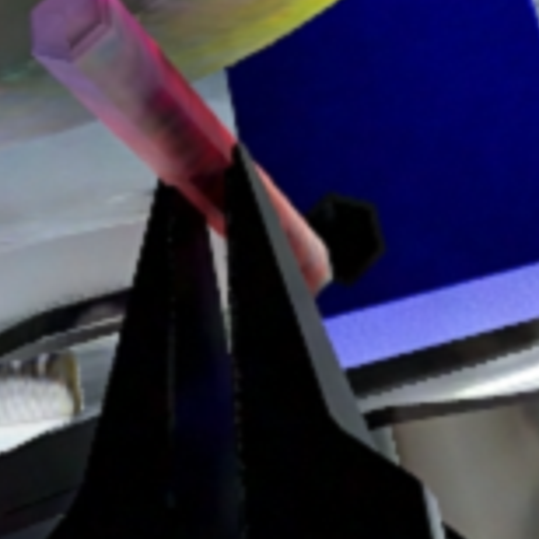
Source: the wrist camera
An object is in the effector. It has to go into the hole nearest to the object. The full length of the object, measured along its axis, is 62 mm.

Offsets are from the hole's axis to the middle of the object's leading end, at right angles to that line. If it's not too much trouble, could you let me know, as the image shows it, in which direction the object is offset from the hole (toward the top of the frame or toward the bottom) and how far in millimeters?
Toward the bottom of the frame, 4.0 mm
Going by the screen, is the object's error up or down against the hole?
The error is down on the screen.
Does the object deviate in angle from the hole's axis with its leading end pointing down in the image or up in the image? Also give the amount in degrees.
Down, 6°
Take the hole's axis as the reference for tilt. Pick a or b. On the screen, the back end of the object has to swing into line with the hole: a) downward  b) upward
a
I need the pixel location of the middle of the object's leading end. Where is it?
(305, 272)
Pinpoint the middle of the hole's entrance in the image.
(339, 238)
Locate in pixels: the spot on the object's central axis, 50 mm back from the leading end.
(133, 88)
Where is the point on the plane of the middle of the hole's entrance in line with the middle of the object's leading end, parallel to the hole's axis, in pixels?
(307, 275)
